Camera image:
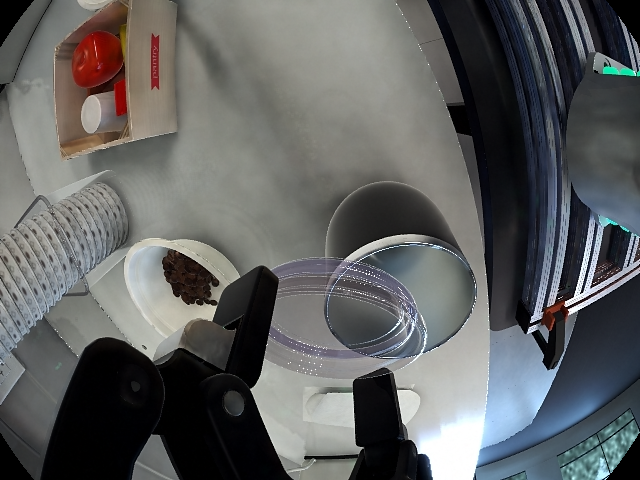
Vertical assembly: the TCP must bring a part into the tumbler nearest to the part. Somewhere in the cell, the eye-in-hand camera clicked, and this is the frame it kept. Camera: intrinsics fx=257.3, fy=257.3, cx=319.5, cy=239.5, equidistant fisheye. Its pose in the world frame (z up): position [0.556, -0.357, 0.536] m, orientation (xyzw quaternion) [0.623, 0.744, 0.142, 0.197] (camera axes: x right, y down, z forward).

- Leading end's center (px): [332, 312]
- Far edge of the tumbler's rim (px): [399, 357]
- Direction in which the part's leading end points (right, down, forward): [0.13, -0.65, 0.75]
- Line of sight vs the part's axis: 56.9°
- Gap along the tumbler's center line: 10.8 mm
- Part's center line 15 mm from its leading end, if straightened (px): [329, 338]
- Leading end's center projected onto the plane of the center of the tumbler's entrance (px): [334, 297]

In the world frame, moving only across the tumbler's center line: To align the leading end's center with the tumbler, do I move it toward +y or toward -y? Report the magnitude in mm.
+y, 35.1 mm

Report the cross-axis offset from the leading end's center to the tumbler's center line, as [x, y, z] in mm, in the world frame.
[2.5, 35.1, 0.0]

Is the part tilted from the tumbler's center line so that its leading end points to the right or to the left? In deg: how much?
Right, 3.3°

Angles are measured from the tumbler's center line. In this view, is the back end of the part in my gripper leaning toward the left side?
Yes

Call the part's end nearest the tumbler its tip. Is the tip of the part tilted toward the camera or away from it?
toward

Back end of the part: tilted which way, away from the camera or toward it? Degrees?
Away from the camera, 12.9°

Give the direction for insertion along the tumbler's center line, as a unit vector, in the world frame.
[0.00, 0.00, -1.00]

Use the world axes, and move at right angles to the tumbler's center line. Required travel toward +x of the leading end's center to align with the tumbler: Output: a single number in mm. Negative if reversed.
2.5

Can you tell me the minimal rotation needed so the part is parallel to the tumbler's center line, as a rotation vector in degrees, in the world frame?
[1, -13, 0]

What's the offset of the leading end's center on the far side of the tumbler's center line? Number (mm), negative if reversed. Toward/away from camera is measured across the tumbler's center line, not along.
-13.0
